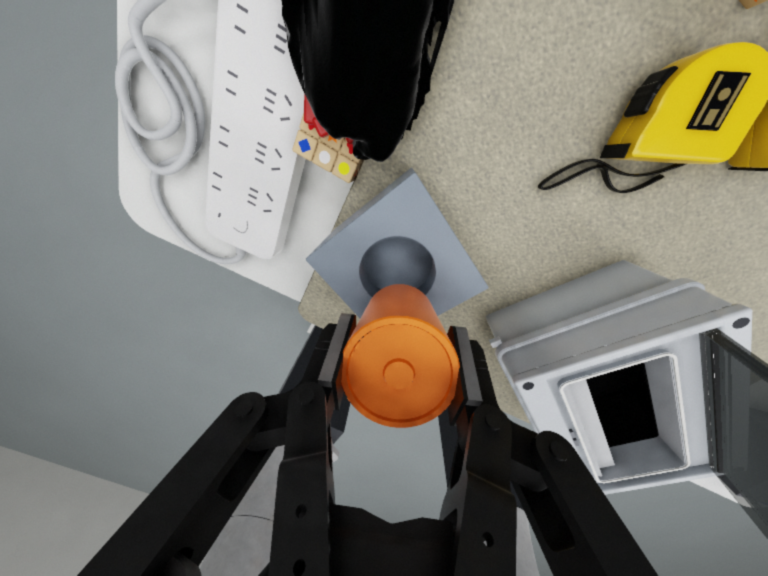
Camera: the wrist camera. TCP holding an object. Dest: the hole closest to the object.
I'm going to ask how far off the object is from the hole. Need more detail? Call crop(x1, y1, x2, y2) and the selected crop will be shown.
crop(240, 180, 590, 530)
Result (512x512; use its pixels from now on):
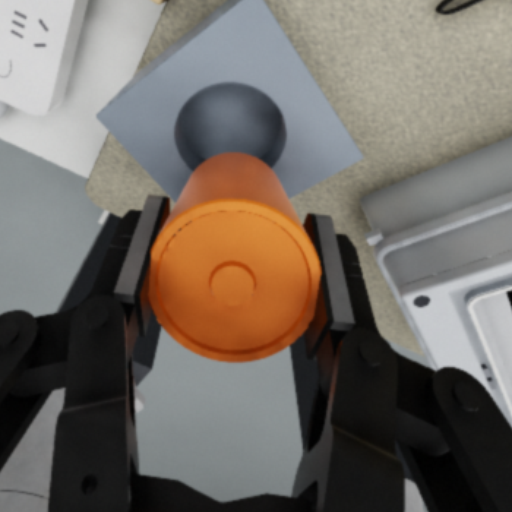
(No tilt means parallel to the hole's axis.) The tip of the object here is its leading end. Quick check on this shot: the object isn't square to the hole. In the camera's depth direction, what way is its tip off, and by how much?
Away from the camera, 18°
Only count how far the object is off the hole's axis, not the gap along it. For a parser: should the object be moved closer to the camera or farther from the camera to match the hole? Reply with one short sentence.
It should be moved closer to the camera.
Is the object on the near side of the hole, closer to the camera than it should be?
No
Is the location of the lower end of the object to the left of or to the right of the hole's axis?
right
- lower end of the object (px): (233, 200)
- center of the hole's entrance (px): (229, 137)
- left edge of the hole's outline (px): (174, 134)
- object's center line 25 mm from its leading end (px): (233, 217)
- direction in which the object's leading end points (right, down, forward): [0.06, -0.17, 0.98]
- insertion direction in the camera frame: [0.07, -0.46, 0.88]
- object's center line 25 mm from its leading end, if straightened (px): (232, 233)
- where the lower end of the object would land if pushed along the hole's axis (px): (233, 191)
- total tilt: 18 deg
